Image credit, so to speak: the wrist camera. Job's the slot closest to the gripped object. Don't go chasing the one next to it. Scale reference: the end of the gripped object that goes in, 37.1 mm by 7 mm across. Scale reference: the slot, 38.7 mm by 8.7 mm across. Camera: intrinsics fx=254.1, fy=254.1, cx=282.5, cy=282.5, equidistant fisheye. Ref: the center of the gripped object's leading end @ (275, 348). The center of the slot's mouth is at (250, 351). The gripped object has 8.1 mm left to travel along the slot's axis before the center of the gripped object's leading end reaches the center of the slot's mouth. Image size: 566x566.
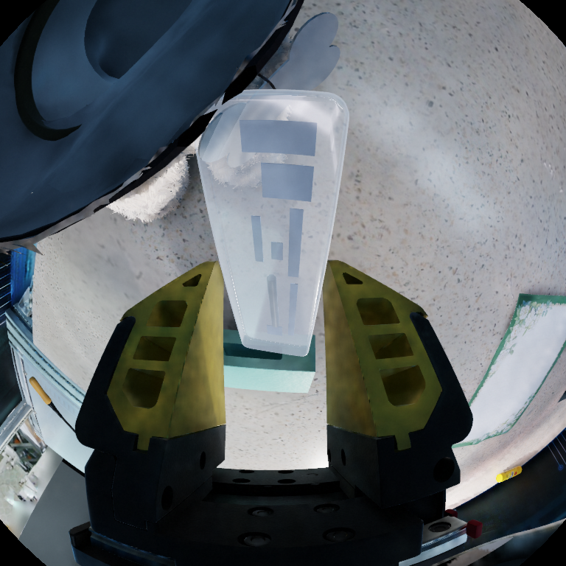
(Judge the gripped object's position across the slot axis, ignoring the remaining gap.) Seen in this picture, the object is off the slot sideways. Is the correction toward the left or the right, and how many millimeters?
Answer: Toward the left, 15 mm

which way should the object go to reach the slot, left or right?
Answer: left

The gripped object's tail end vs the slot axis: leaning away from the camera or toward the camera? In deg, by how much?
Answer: toward, 1°

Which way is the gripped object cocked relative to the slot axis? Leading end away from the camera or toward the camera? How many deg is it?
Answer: away, 1°

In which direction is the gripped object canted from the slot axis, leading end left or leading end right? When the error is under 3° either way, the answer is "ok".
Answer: ok

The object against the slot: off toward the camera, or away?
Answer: toward the camera

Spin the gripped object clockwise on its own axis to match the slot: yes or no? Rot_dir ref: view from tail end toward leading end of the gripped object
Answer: no

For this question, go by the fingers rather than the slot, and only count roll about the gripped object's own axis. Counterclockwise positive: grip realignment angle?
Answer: +11°

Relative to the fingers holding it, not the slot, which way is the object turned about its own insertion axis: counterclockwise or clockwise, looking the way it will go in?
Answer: Clockwise
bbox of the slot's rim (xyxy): [217, 342, 283, 360]
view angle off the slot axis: 26°
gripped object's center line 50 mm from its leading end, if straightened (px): (274, 293)
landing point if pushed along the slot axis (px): (275, 353)
